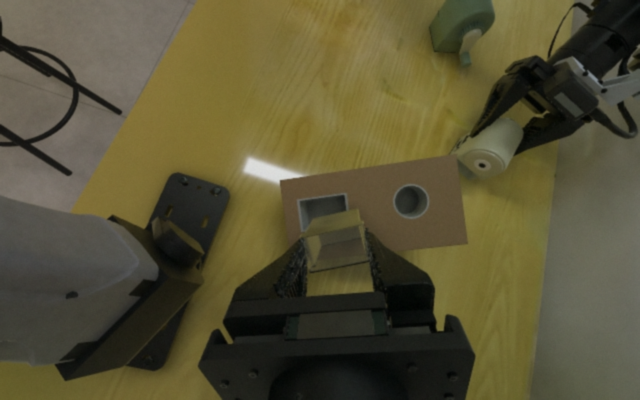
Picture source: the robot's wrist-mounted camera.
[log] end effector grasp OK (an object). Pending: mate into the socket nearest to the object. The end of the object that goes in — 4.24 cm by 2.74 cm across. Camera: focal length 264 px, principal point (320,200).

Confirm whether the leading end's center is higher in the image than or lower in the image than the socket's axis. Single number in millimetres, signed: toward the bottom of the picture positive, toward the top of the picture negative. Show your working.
Leading end at (339,227), socket at (323,212)
Gap along the axis ≈ 4.7 mm
Pushed straight in, it lands at (339,226)
Its miss has a component of 13.9 px toward the bottom of the picture
Scale that way ≈ 1.06 px/mm
Offset = 13.9 / 1.06 = 13.1 mm
So: 13.1
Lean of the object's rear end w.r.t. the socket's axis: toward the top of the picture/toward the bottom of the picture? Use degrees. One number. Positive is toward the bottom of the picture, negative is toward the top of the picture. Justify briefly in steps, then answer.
Leading end at (339,227)
50 mm back along its center line: (336,246)
If it were straight, that would be at (335,236)
The difference has a component of 9.6 px toward the bottom of the picture
At about 1.36 px/mm, that's 9.6 / 1.36 = 7.1 mm
Its rear end leans asin(7.1 / 50) = 8° that way, so its leading end points toward the top of the picture
So: 8
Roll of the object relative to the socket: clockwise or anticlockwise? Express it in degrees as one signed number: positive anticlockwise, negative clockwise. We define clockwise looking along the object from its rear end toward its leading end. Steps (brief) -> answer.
Across its leading end, its midline runs from (317,232) to (361,222)
Matched to the socket, that would run from (317,230) to (362,224)
So it's rolled about 6° anticlockwise
So: 6
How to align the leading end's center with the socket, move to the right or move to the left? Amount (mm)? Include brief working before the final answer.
Leading end at (339,227), socket at (323,212)
Gap along the axis ≈ 4.7 mm
Pushed straight in, it lands at (339,226)
Its miss has a component of 15.9 px to the right
Scale that way ≈ 1.06 px/mm
Offset = 15.9 / 1.06 = 15.0 mm
So: 15.0 mm left
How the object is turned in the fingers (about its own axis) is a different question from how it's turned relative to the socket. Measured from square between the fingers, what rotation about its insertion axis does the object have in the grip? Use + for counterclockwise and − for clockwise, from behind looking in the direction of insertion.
7°
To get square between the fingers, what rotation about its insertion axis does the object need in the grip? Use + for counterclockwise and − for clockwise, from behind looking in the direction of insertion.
-7°
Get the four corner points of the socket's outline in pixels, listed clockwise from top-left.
(299,200), (344,194), (348,224), (303,230)
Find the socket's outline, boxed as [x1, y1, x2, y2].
[299, 194, 348, 230]
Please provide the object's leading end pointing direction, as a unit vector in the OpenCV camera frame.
[0.12, -0.17, 0.98]
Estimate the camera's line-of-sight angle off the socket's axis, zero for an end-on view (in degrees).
8
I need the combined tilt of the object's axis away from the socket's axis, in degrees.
8
